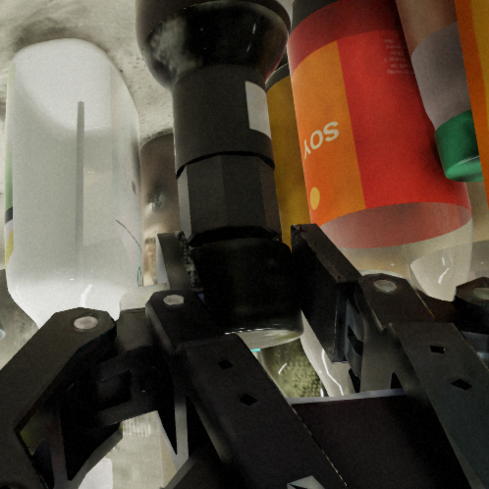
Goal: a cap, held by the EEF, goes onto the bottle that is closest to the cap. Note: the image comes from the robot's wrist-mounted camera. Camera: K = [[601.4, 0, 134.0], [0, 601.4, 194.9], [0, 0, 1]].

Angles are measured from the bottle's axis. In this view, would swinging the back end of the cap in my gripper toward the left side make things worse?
No
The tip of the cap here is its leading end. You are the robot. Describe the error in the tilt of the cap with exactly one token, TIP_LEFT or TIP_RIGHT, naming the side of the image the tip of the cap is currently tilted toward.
TIP_LEFT
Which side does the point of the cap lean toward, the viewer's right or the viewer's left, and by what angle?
The viewer's left, 2.6°
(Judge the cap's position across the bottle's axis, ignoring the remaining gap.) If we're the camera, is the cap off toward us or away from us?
away from us
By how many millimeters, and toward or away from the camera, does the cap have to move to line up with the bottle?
4 mm toward the camera.
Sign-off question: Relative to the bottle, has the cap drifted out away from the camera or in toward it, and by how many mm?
Out away from the camera, 4 mm
